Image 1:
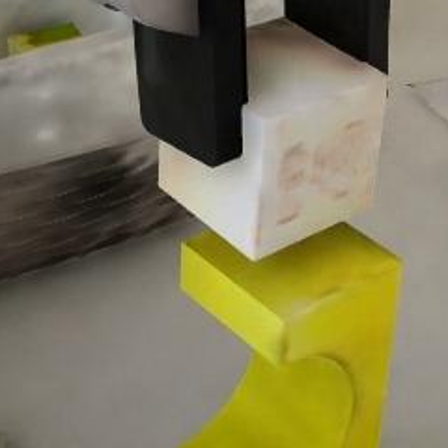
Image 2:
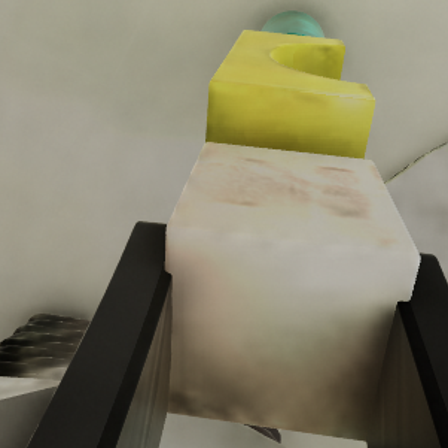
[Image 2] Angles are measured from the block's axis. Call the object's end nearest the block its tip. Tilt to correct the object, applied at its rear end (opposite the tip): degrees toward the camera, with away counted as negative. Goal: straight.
-2°
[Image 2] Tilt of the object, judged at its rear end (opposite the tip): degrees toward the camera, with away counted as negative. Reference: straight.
2°
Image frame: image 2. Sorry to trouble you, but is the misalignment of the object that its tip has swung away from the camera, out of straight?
Yes
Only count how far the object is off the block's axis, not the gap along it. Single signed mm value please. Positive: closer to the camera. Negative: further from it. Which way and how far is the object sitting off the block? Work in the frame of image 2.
-8
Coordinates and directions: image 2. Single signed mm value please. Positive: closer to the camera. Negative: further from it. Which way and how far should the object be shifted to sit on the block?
8
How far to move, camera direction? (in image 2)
8 mm toward the camera.
